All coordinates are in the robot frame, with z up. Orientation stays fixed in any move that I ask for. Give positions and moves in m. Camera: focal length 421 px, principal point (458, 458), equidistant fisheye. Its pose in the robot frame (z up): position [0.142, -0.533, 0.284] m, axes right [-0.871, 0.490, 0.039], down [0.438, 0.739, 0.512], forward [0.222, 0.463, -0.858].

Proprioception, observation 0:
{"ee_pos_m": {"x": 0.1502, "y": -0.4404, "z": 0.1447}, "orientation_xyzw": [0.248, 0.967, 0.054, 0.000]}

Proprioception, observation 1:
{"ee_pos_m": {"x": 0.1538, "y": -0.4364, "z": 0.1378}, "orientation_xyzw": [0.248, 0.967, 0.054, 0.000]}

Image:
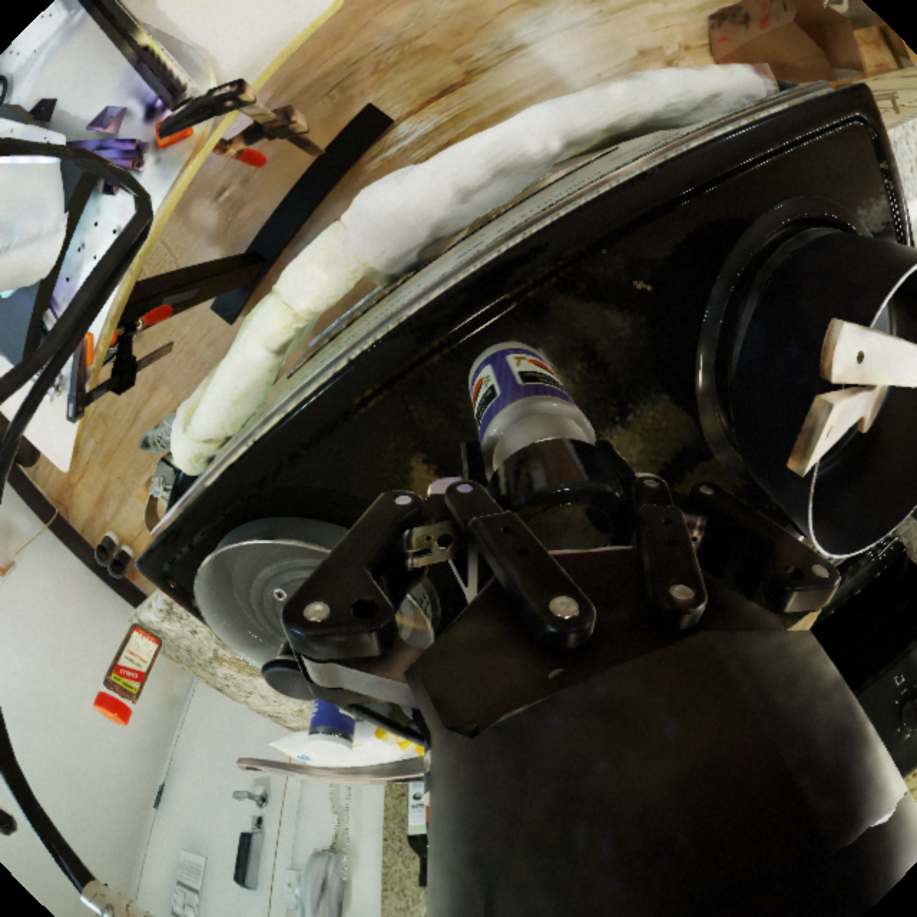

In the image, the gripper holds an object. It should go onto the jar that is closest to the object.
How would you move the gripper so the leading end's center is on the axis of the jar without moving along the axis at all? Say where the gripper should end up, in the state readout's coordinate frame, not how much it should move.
{"x": 0.1532, "y": -0.4335, "z": 0.1378}
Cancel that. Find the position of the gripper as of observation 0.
{"x": 0.1502, "y": -0.4404, "z": 0.1447}
